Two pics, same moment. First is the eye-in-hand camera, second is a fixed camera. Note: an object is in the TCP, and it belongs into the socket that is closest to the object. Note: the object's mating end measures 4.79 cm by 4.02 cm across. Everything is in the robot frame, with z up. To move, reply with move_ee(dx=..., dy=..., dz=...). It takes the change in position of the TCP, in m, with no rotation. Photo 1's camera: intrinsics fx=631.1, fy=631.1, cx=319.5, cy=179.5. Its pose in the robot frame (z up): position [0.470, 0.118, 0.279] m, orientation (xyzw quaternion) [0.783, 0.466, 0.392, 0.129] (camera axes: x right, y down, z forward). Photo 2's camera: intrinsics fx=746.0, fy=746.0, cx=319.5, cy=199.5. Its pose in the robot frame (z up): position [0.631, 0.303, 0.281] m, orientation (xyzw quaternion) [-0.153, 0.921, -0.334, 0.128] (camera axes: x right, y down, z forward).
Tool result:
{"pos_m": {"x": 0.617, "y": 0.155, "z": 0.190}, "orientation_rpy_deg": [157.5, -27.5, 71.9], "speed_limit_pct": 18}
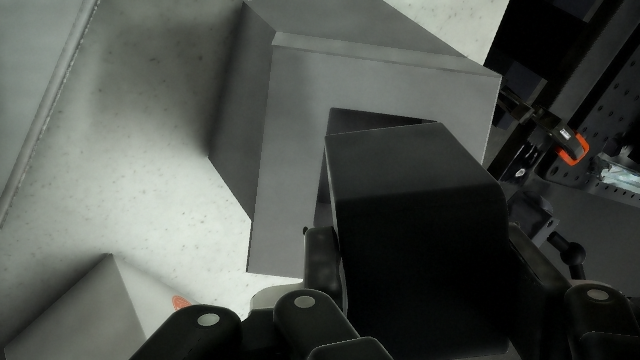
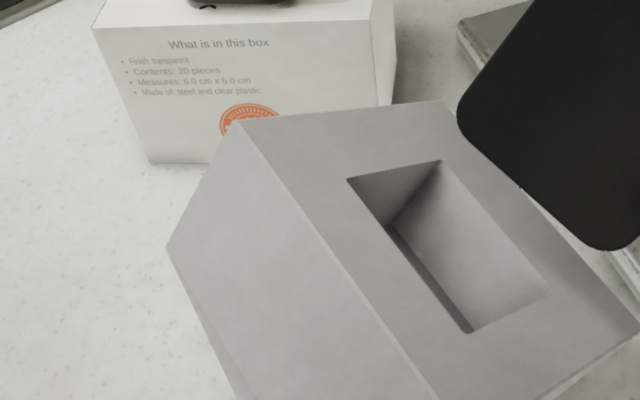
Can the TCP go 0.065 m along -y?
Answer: move_ee(dx=0.000, dy=-0.065, dz=0.000)

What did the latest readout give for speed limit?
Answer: 18%

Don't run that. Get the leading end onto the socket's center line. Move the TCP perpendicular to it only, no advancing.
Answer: move_ee(dx=0.005, dy=-0.003, dz=0.002)
